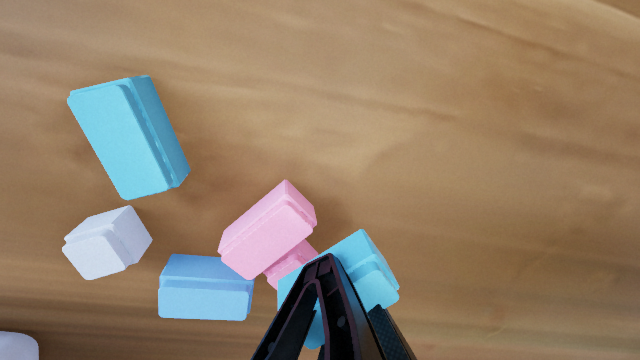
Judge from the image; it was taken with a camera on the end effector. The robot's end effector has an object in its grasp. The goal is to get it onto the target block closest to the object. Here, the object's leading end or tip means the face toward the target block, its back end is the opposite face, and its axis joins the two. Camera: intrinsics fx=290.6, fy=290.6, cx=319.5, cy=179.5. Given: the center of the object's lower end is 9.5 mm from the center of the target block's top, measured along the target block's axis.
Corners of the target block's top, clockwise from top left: [217, 259], [286, 203], [315, 230], [249, 282]
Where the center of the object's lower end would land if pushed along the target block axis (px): [328, 255]
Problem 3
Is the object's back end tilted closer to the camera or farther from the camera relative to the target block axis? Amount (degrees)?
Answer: Farther, 1 deg
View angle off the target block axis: 36 deg
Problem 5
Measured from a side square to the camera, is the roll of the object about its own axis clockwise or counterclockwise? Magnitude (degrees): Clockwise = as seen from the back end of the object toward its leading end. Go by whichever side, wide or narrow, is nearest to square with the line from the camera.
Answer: Counterclockwise, 21 deg
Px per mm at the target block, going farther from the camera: 2.0
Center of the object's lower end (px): [331, 270]
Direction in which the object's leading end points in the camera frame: [-0.14, -0.41, 0.90]
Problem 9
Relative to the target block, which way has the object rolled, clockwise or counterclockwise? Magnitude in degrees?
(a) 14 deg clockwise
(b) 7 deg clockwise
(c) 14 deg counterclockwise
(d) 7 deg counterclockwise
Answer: b
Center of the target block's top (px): [267, 245]
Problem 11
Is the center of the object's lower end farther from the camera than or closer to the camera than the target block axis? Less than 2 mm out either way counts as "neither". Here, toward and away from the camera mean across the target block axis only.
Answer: Farther
